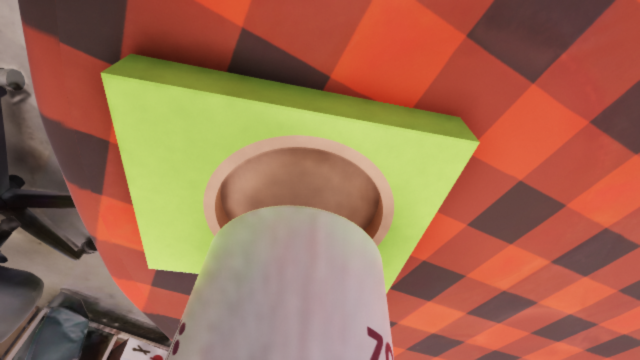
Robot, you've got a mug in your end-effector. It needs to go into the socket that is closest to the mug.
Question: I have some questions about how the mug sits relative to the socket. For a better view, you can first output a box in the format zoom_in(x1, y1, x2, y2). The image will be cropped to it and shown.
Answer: zoom_in(160, 50, 470, 360)
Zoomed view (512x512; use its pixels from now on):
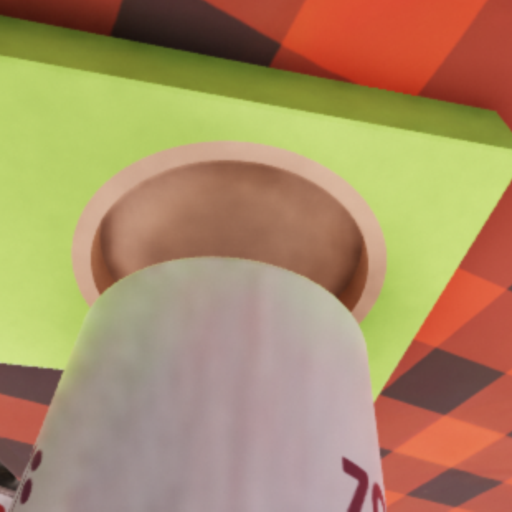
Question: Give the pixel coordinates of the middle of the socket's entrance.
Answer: x=230, y=278
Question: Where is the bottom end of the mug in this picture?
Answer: x=224, y=352
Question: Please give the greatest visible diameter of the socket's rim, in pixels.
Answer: 278 px
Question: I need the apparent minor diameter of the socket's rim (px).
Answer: 201 px
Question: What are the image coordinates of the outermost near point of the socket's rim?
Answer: x=238, y=160
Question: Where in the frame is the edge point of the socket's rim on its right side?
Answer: x=368, y=286
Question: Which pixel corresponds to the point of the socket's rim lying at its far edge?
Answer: x=225, y=362
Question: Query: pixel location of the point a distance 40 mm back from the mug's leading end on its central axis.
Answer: x=208, y=498
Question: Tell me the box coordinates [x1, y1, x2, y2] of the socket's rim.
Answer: [90, 160, 368, 362]
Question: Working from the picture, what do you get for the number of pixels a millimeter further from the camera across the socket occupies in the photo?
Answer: 2.3
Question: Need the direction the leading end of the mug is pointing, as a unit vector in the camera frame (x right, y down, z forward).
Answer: [0.04, -0.64, 0.77]
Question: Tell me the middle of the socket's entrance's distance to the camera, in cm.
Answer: 15.6 cm
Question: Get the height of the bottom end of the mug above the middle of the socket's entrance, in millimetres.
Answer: 18.0 mm
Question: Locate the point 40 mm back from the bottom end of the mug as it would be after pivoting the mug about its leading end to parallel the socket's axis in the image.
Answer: x=215, y=497
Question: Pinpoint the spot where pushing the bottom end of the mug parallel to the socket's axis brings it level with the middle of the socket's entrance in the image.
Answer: x=227, y=306
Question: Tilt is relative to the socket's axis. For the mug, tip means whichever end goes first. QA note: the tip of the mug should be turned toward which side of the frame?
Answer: Left
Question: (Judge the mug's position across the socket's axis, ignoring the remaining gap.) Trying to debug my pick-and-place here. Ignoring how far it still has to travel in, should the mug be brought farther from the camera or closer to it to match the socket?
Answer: Closer
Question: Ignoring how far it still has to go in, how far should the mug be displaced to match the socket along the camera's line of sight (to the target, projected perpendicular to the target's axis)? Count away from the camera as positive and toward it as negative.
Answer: -12.5 mm
